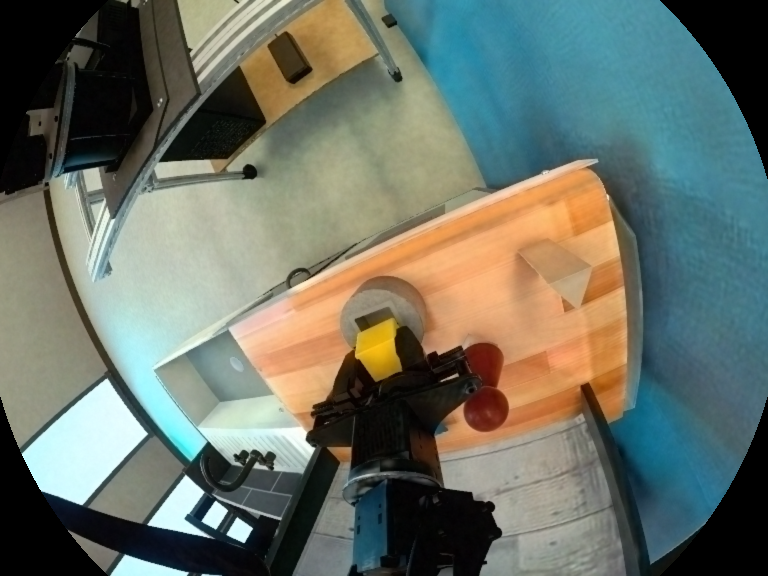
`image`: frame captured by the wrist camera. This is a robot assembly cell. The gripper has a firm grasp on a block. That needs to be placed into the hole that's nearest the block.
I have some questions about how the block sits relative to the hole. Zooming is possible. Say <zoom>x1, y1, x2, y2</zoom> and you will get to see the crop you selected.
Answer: <zoom>340, 280, 440, 380</zoom>
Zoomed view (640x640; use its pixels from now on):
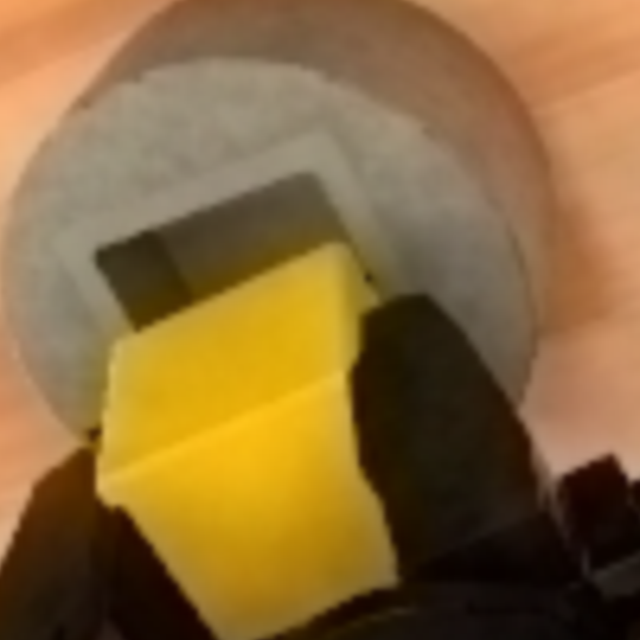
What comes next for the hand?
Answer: Tilt the block's back end 12° left and 6° away from the camera, pivoting on its leading end. Move the block 6.0 mm left and 3.8 mm towards the camera. Then push it straight in.
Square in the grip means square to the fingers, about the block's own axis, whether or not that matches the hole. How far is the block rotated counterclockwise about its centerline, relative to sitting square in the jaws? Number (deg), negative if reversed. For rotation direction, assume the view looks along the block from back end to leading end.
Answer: 0
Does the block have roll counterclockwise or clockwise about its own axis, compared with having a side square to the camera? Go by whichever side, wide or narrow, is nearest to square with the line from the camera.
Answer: Counterclockwise
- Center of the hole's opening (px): (257, 318)
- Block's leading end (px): (284, 386)
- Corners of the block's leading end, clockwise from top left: (109, 340), (342, 232), (454, 429), (232, 524)
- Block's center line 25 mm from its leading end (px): (288, 513)
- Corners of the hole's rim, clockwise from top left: (88, 251), (313, 167), (428, 384), (207, 453)
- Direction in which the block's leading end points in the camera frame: [-0.01, -0.36, 0.93]
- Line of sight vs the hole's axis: 34°
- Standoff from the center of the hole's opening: 5.0 mm
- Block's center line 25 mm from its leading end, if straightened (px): (232, 514)
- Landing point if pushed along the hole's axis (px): (293, 363)
